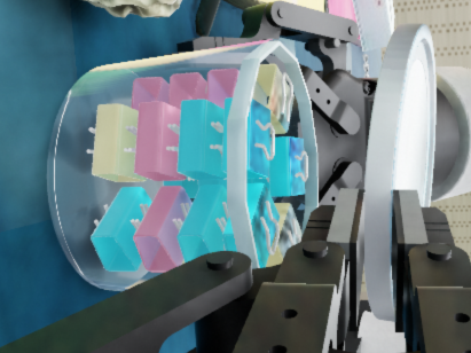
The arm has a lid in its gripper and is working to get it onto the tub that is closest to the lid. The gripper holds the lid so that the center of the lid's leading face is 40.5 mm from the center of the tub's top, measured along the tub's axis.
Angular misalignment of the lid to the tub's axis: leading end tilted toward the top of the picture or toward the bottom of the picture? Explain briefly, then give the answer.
Leading end at (396, 171)
10 mm back along its center line: (423, 173)
If it were straight, that would be at (424, 170)
The difference has a component of 2.9 px toward the bottom of the picture
At about 2.78 px/mm, that's 2.9 / 2.78 = 1.0 mm
Its back end leans asin(1.0 / 10) = 6° that way, so its leading end points toward the top of the picture
=> up
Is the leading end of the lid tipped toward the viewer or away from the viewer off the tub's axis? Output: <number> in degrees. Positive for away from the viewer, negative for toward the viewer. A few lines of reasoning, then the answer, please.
If it were straight, the lid would be seen about 84° from end-on
It's seen about 81° from end-on
Its back end leans 84 - 81 = 3° toward the viewer, so its leading end points away from the viewer
=> 3
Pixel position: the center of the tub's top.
(290, 171)
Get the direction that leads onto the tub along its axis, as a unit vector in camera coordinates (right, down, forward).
[-0.99, 0.03, 0.17]
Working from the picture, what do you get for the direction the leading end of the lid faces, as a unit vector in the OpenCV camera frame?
[-0.97, -0.07, 0.23]
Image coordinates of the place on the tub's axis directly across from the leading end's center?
(396, 168)
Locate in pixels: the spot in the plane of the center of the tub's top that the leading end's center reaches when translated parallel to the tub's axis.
(289, 173)
